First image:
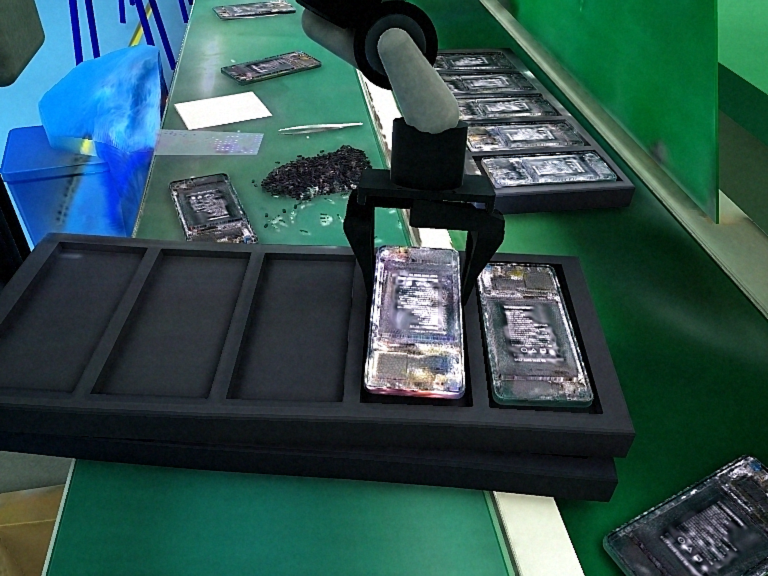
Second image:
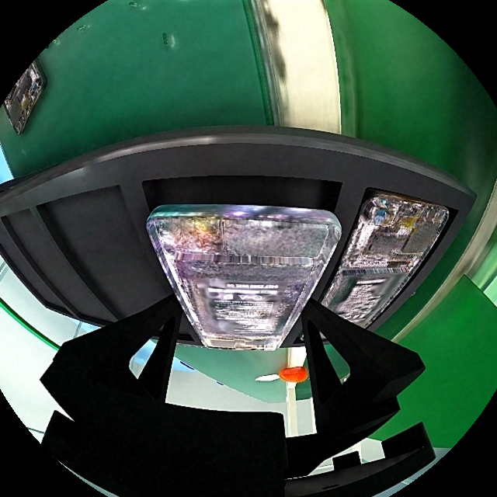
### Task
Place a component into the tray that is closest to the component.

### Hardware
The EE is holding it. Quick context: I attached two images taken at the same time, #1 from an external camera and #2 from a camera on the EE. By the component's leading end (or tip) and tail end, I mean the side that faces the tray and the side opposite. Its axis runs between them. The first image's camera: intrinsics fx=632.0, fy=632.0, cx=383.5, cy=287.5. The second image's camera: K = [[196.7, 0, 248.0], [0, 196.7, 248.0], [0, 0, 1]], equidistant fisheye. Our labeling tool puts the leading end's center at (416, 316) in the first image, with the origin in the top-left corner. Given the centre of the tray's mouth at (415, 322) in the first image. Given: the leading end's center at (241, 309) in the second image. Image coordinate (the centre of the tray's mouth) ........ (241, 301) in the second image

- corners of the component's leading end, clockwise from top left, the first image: (377, 249), (458, 254), (465, 400), (362, 393)
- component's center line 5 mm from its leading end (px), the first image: (416, 312)
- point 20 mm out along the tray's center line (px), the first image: (416, 304)
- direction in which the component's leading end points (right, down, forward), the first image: [-0.03, 0.73, 0.68]
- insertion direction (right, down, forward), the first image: [-0.04, 0.77, 0.64]
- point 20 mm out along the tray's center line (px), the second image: (241, 327)
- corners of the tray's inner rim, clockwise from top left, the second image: (141, 180), (341, 180), (282, 343), (204, 342)
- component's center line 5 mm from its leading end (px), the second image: (241, 316)
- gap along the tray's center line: 6.6 mm
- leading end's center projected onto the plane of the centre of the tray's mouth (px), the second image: (242, 301)
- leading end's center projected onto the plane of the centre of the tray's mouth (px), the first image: (415, 322)
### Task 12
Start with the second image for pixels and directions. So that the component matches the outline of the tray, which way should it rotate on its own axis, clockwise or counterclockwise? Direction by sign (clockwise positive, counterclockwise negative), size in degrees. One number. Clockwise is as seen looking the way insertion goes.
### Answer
-1
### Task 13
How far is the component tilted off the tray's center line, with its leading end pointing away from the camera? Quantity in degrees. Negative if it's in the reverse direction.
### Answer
-3
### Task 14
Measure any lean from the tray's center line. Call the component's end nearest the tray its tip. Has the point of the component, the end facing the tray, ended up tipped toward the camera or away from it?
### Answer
Toward the camera
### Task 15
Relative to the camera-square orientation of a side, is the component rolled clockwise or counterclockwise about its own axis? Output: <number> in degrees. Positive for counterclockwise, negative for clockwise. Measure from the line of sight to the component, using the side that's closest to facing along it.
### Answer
0
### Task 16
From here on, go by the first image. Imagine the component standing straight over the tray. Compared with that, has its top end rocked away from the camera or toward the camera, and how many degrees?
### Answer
Toward the camera, 3 degrees.
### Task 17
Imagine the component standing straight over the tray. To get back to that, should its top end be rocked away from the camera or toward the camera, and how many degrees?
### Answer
Away from the camera, 3 degrees.
